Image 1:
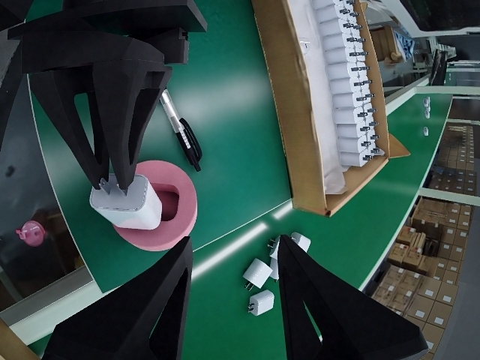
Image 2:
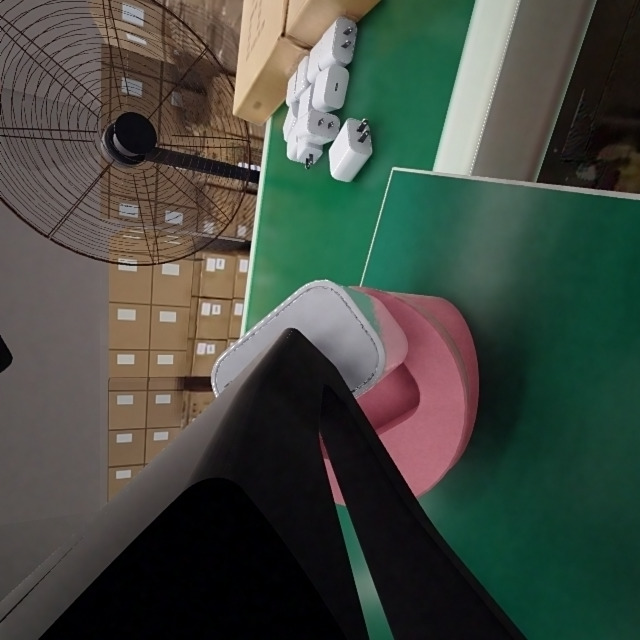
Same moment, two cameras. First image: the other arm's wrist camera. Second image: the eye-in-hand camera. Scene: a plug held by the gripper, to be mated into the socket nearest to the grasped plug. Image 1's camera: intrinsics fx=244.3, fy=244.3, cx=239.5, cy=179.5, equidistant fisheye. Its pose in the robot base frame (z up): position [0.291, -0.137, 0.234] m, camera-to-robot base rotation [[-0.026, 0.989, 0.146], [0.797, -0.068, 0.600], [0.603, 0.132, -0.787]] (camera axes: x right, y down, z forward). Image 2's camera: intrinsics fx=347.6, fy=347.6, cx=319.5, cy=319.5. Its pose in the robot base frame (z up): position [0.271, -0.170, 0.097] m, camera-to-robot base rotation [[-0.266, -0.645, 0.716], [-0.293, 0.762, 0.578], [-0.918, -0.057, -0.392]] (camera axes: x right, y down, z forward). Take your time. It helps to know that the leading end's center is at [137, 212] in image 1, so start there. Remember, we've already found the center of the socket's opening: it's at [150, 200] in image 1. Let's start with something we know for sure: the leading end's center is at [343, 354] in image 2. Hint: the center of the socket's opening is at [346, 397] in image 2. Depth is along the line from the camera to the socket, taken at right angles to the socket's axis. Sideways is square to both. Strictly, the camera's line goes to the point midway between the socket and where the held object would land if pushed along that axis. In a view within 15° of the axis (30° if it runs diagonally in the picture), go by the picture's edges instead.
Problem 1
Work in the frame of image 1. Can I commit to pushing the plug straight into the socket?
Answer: No. Swing the plug's rear end 4° right, pivoting on its leading end. Move the plug 9.3 mm right and 12.5 mm toward the top of the picture. Then guide it straight in.
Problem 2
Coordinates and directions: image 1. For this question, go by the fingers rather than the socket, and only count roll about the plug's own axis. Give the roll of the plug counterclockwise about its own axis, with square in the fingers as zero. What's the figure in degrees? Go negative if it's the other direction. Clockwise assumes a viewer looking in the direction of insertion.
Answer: 3
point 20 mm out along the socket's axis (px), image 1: [145, 191]
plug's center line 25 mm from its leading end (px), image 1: [126, 201]
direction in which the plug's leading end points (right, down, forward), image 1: [-0.07, 0.44, 0.89]
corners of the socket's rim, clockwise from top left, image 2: [276, 390], [375, 320], [432, 405], [320, 468]
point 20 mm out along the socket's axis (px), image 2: [323, 411]
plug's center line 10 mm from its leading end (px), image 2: [334, 356]
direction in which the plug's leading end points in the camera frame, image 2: [0.35, 0.01, 0.94]
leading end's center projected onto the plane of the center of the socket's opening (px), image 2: [346, 353]
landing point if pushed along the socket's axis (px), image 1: [138, 214]
